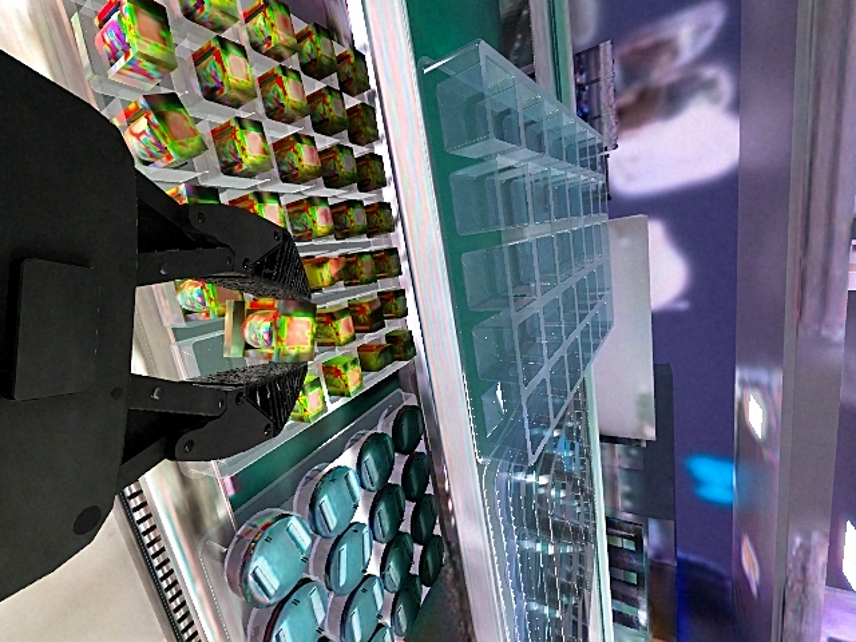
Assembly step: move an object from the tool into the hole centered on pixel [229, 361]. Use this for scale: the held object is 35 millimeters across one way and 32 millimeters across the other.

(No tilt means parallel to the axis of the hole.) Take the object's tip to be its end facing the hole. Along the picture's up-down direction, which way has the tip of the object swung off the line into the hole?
Upward
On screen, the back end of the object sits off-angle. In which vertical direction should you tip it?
Up
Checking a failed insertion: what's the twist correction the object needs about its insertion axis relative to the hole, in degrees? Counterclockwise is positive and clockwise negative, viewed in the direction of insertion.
16°
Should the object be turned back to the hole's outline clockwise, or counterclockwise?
counterclockwise
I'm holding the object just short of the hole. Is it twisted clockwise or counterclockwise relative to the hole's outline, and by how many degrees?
Clockwise, 16 degrees.
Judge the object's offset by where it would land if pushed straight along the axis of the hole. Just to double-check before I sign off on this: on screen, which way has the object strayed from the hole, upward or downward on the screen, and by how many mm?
Upward, 21.3 mm
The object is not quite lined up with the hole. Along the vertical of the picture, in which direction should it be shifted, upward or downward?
Downward
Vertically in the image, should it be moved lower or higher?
Lower
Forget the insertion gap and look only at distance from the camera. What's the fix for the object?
Move it away from the camera.
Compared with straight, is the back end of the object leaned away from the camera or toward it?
Toward the camera
